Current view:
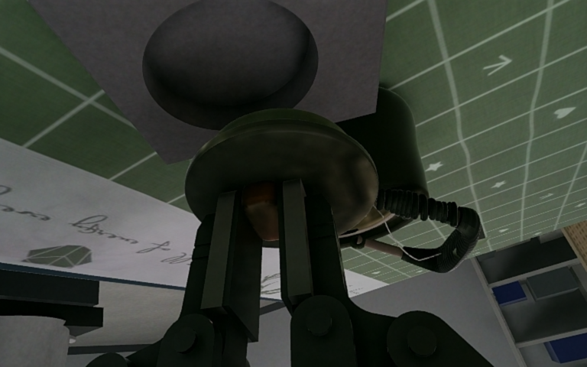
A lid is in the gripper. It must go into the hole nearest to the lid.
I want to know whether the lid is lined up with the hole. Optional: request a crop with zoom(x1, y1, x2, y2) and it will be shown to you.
zoom(90, 0, 430, 340)
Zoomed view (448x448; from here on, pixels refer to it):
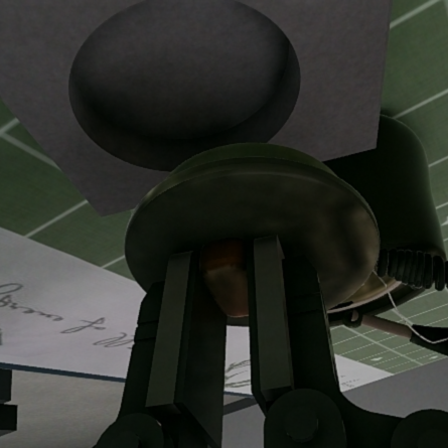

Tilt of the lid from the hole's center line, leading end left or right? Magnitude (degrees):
Right, 9 degrees

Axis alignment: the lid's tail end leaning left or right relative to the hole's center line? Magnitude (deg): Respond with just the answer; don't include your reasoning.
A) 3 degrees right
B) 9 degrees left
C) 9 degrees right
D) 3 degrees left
B

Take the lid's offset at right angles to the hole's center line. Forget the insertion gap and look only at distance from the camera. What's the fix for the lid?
Move it toward the camera.

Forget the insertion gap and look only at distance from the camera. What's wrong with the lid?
Too far from the camera.

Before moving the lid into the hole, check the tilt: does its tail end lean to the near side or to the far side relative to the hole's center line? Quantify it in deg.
Near side, 12 degrees

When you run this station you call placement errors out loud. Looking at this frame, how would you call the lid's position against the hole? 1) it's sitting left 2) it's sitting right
2
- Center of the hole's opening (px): x=190, y=100
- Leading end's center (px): x=252, y=219
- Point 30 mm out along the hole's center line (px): x=207, y=190
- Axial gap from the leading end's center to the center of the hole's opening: 34 mm
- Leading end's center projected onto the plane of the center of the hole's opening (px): x=229, y=120
